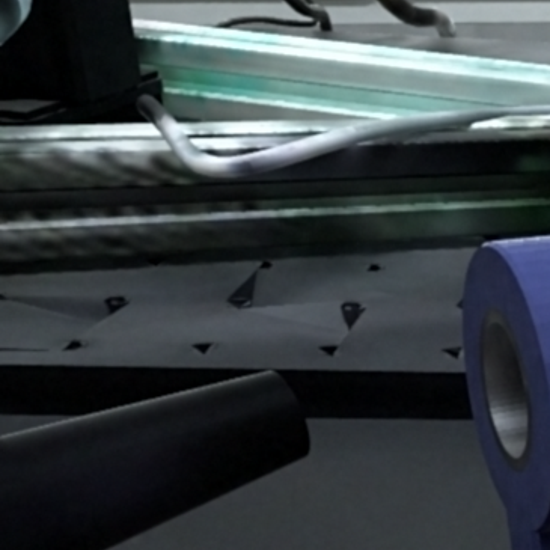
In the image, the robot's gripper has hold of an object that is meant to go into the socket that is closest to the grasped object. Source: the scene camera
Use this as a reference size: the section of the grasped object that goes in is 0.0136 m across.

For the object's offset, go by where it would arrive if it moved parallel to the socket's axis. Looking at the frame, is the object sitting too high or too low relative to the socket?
Too high

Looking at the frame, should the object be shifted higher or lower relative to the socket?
Lower

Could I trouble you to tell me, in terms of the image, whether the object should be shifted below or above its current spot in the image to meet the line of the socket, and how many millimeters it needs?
Below, 1.0 mm

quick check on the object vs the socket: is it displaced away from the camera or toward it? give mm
away from the camera, 3.0 mm

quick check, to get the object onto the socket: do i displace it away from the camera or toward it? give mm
toward the camera, 3.0 mm

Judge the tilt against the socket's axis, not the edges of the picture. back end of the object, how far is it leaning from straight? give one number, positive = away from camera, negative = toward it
-11.2°

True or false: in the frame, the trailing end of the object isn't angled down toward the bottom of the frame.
False

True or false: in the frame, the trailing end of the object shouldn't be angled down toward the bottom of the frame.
True

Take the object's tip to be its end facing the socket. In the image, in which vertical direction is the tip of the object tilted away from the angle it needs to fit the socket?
Up
